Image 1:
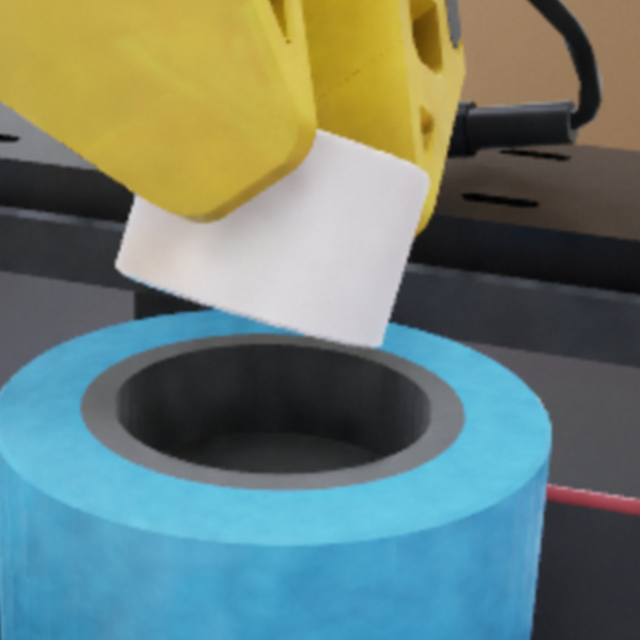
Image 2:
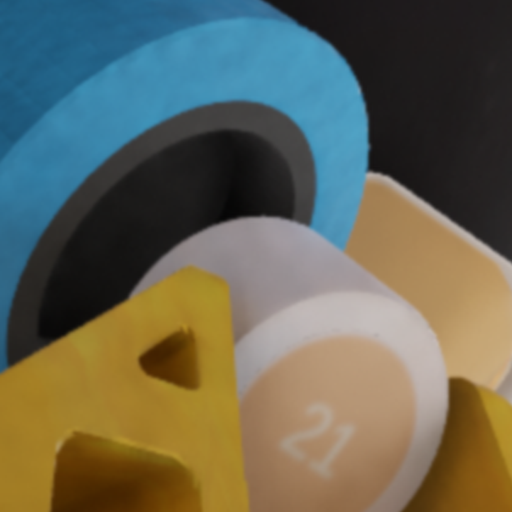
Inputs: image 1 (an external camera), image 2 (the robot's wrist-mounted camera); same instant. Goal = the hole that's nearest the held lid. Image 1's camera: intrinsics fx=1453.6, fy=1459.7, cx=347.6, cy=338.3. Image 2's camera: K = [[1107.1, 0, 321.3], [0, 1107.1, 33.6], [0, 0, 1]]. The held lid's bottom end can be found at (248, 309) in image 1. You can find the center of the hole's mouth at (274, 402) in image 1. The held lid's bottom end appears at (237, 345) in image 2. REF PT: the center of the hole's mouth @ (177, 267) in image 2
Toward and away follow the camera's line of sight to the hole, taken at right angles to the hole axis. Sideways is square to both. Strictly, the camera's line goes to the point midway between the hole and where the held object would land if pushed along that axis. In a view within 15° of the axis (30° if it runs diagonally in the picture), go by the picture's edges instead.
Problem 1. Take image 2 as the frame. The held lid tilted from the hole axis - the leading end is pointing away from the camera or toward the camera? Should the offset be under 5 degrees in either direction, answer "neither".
Away

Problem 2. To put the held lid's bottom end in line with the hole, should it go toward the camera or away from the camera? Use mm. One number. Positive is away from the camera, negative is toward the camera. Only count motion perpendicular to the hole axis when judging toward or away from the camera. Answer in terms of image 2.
-3
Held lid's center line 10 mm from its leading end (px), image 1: (275, 215)
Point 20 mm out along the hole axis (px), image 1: (279, 220)
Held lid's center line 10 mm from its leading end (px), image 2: (279, 391)
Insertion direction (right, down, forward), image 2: [-0.67, -0.42, 0.61]
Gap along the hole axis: 11 mm
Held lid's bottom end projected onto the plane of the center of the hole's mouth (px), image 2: (177, 287)
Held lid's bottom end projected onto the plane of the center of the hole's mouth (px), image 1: (245, 403)

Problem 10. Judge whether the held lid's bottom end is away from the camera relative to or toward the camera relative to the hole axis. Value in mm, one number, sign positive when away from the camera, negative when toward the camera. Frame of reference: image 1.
0
